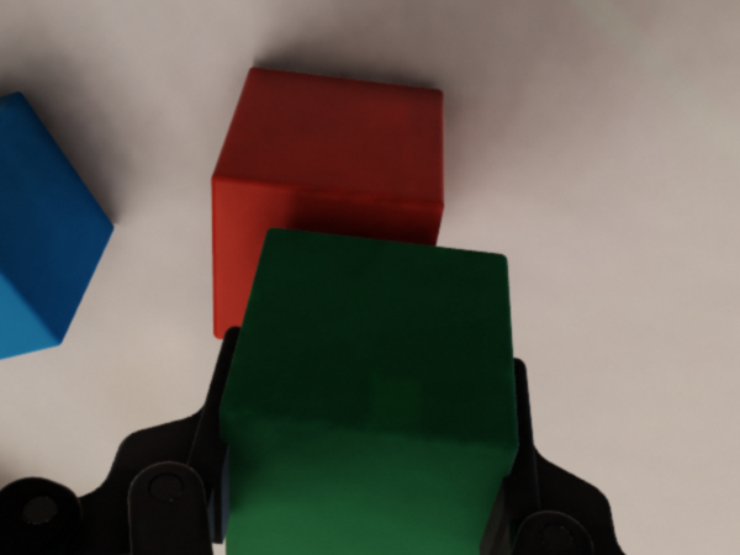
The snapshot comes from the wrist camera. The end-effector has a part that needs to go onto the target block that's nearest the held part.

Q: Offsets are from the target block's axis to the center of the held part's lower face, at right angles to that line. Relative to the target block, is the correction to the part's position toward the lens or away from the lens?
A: Toward the lens
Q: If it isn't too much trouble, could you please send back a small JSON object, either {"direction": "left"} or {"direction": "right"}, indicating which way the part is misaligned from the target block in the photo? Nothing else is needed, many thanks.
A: {"direction": "right"}
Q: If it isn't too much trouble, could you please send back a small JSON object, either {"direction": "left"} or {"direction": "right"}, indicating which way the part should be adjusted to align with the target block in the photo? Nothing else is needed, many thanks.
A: {"direction": "left"}
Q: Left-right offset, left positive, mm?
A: -14 mm
